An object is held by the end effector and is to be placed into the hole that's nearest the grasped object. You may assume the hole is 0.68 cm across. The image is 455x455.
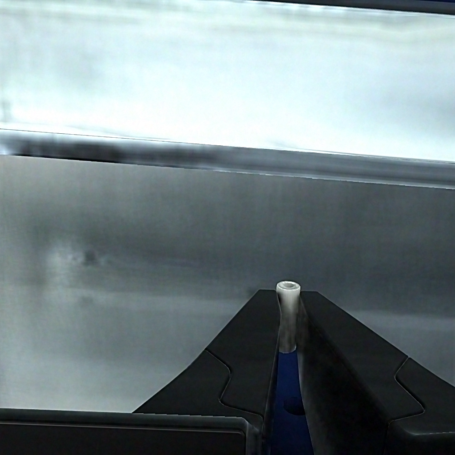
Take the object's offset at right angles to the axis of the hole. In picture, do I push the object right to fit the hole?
Yes
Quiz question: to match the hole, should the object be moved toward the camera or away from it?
Away from it
